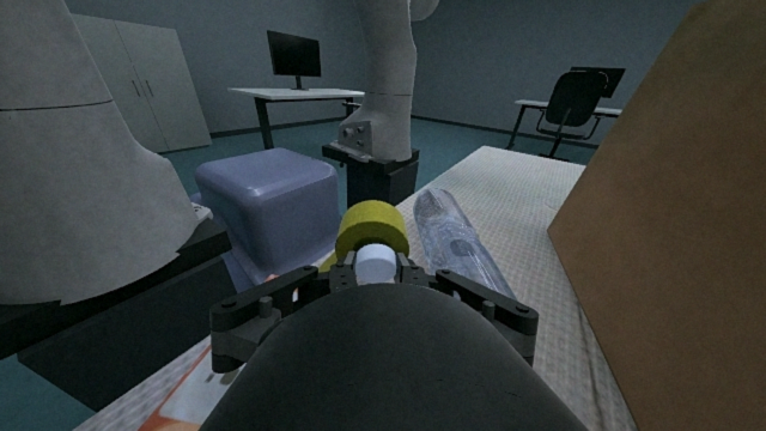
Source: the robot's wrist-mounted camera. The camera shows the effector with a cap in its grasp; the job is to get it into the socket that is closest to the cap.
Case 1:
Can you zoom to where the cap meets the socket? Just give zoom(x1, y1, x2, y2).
zoom(320, 200, 440, 320)
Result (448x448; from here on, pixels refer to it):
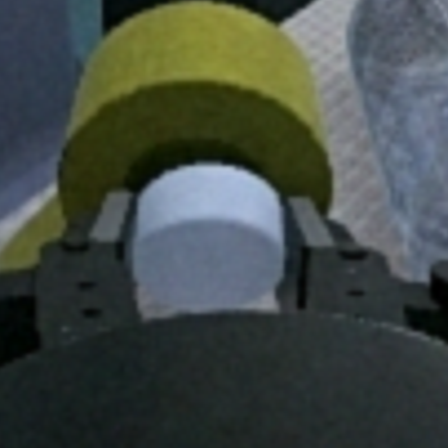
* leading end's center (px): (208, 212)
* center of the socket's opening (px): (195, 195)
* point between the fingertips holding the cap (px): (207, 248)
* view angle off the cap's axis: 49°
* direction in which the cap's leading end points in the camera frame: [-0.02, -0.63, 0.78]
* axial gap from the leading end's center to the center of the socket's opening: 7.4 mm
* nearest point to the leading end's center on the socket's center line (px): (194, 218)
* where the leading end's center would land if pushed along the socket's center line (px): (209, 190)

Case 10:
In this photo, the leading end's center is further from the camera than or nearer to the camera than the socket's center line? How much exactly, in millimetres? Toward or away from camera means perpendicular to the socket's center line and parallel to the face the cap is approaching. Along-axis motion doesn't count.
nearer, 1.7 mm

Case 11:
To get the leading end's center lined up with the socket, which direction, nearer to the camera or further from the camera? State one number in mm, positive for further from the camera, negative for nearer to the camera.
1.7

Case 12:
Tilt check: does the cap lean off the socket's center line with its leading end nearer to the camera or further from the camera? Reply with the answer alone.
nearer

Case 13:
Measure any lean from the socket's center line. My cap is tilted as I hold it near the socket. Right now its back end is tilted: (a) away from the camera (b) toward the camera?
a
